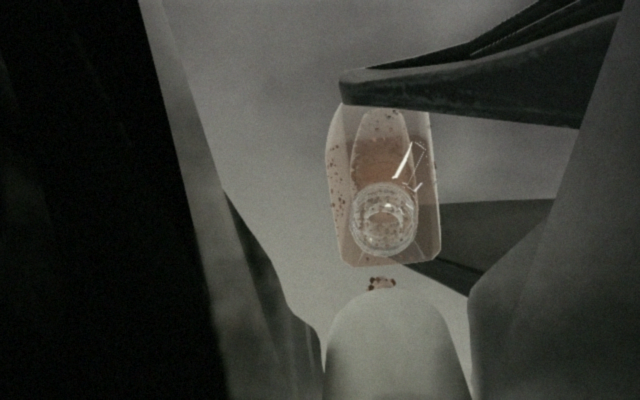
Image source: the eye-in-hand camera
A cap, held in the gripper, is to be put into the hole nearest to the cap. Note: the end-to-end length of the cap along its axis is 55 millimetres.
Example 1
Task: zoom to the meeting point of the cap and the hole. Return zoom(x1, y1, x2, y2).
zoom(250, 80, 570, 400)
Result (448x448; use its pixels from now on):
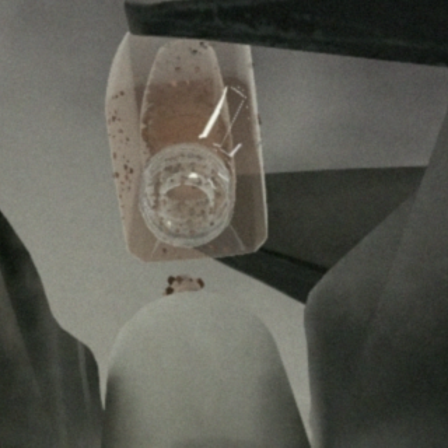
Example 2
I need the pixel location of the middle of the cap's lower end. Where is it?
[183, 289]
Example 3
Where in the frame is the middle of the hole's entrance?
[185, 209]
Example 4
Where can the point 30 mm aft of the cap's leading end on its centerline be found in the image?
[196, 400]
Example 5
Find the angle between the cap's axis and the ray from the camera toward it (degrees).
17°
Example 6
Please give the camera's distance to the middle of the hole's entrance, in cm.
13.3 cm
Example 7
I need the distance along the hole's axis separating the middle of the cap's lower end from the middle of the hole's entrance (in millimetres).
17.7 mm
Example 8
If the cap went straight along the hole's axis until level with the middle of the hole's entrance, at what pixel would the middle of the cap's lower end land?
[189, 222]
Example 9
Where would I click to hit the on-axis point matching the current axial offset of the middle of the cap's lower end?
[179, 275]
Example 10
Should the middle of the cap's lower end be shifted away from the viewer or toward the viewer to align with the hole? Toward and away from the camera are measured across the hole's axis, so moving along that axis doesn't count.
toward
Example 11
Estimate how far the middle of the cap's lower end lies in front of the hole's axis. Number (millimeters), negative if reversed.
-1.7
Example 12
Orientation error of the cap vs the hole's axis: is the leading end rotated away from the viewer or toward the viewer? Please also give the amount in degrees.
away, 11°
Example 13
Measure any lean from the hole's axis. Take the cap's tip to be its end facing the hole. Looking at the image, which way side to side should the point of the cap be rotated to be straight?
Right
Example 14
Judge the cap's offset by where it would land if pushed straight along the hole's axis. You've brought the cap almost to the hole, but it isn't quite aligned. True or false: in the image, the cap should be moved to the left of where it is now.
True
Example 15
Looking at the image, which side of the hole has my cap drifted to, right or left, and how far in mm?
Right, 0.6 mm
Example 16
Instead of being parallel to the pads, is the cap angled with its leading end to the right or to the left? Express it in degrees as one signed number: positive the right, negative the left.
-1
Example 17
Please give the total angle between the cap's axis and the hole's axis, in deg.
11°
